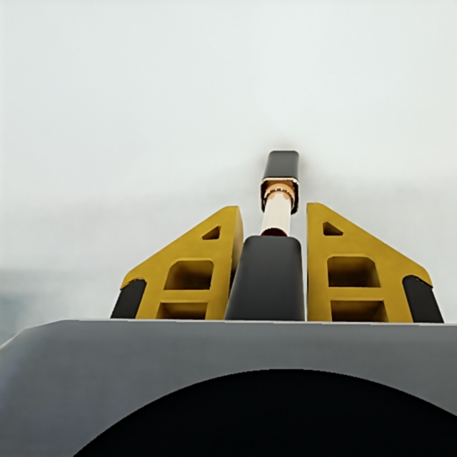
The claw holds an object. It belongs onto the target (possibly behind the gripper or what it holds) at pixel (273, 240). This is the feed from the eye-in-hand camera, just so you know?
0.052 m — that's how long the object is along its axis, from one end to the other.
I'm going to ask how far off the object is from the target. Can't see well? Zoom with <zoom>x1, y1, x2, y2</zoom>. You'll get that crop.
<zoom>170, 180, 360, 370</zoom>
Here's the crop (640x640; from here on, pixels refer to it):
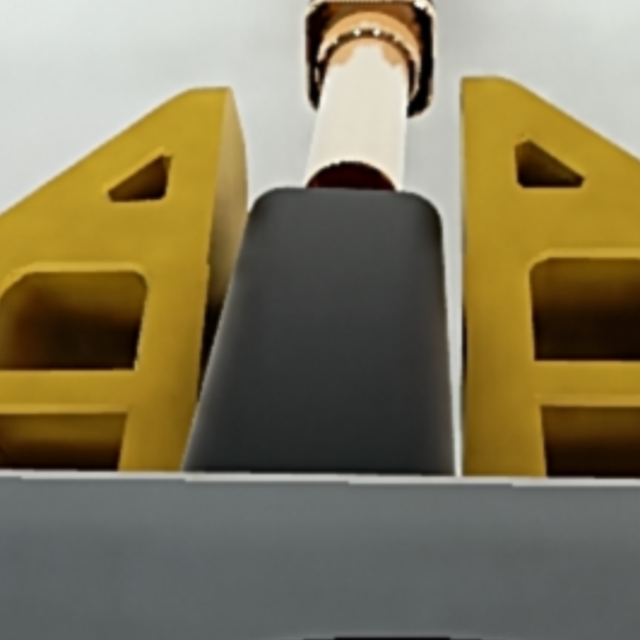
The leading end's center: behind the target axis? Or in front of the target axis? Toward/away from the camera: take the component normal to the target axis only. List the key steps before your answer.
Leading end at (342, 277), target at (350, 205)
Gap along the axis ≈ 21.9 mm
Pushed straight on, it lands at (357, 161)
Its miss has a component of 44.8 px toward the viewer
Scale that way ≈ 9.91 px/mm
Offset = 44.8 / 9.91 = 4.5 mm
=> in front
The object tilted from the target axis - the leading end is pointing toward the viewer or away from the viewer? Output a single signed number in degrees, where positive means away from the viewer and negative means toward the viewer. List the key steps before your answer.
Leading end at (342, 277)
20 mm back along its center line: (329, 409)
If it were straight, that would be at (323, 426)
The difference has a component of 17.7 px toward the viewer
At about 12.94 px/mm, that's 17.7 / 12.94 = 1.4 mm
Its tail end leans asin(1.4 / 20) = 4° that way, so its leading end points away from the viewer
=> 4
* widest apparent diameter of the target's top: 102 px
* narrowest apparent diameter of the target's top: 90 px
